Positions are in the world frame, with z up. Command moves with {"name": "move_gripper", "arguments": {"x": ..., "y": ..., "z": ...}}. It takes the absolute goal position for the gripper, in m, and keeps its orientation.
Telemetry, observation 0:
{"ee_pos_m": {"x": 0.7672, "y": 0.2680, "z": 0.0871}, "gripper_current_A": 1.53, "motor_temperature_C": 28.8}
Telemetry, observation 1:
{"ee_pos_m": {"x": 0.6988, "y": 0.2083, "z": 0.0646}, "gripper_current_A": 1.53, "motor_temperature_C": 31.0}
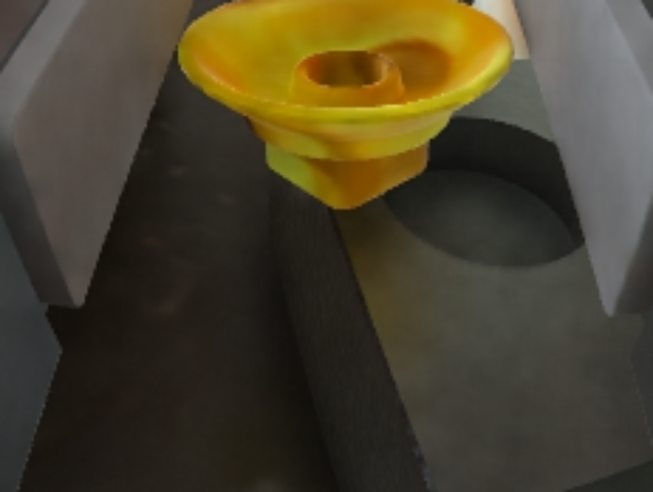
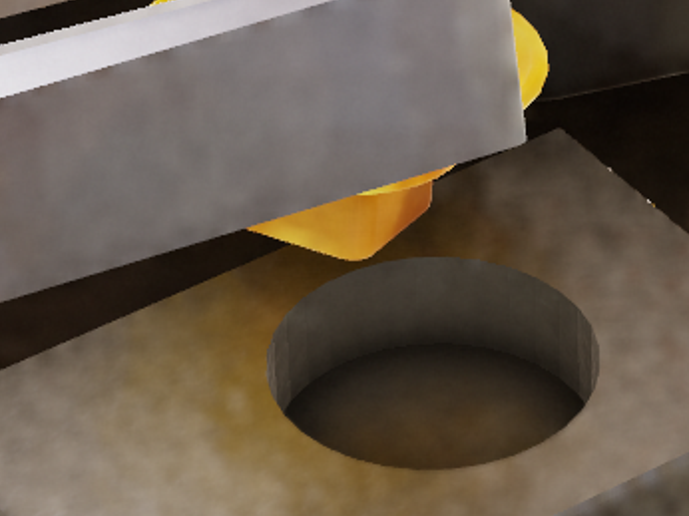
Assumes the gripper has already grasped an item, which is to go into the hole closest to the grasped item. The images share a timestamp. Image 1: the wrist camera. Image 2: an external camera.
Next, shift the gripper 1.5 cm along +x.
{"name": "move_gripper", "arguments": {"x": 0.7138, "y": 0.2083, "z": 0.0646}}
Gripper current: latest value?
1.53 A
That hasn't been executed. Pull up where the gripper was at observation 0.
{"x": 0.7672, "y": 0.2680, "z": 0.0871}
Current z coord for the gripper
0.0646 m
